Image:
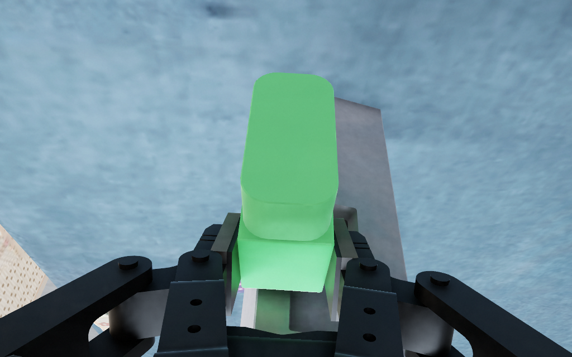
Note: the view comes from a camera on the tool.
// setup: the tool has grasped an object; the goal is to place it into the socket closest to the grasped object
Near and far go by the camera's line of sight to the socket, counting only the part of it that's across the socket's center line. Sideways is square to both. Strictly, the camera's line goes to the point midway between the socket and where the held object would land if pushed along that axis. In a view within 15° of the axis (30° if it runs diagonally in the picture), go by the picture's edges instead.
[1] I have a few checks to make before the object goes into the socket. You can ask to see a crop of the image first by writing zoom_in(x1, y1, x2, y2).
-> zoom_in(110, 40, 420, 350)
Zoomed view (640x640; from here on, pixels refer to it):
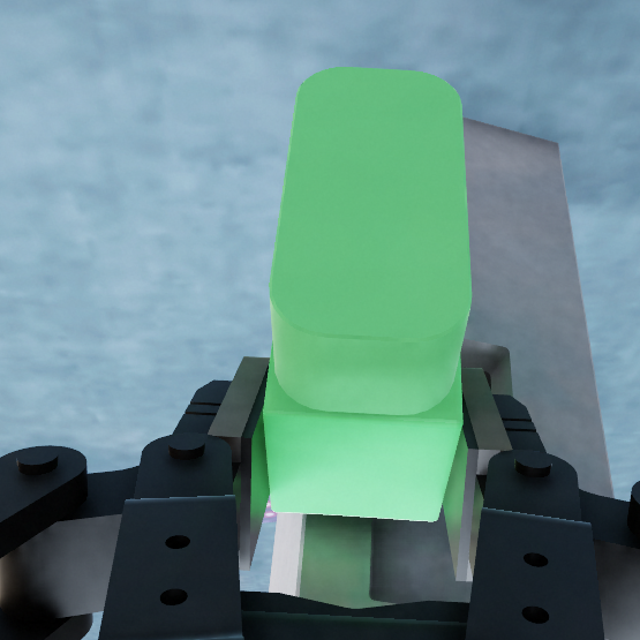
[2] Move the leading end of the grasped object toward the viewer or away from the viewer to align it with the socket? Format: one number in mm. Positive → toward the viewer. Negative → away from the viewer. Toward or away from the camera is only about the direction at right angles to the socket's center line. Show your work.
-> Leading end at x=362, y=376, socket at x=448, y=457
Gap along the axis ≈ 4.9 mm
Pushed straight in, it lands at x=355, y=388
Its miss has a component of 3.2 px away from the viewer
Scale that way ≈ 3.89 px/mm
Offset = 3.2 / 3.89 = 0.8 mm
=> 0.8
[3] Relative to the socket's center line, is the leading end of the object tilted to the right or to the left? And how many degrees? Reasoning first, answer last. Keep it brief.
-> Leading end at x=362, y=376
50 mm back along its center line: x=376, y=209
If it were straight, that would be at x=449, y=220
The difference has a component of 64.4 px to the left
At about 6.03 px/mm, that's 64.4 / 6.03 = 10.7 mm
Its back end leans asin(10.7 / 50) = 12° that way, so its leading end points to the right
=> right, 12°
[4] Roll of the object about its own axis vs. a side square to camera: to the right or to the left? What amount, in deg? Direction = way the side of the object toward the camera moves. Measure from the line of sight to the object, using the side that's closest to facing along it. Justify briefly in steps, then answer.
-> Across its leading end, its midline runs from x=287, y=372 to x=436, y=381
Square to the camera, that would run from x=287, y=370 to x=436, y=383
So it's rolled about 2° to the right
=> right, 2°
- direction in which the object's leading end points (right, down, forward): [-0.05, 0.63, 0.77]
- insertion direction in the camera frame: [-0.29, 0.60, 0.75]
